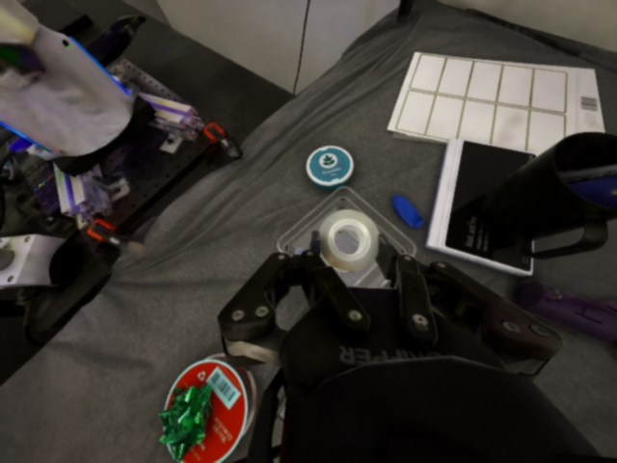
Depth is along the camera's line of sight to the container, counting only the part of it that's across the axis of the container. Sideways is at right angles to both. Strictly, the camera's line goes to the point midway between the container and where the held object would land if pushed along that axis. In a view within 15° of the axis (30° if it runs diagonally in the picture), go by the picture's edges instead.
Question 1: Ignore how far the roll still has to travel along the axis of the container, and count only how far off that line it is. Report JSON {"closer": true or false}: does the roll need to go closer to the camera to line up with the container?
{"closer": true}

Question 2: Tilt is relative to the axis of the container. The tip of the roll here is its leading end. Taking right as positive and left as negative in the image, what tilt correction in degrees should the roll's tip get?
7°

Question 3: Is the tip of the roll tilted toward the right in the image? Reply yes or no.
no
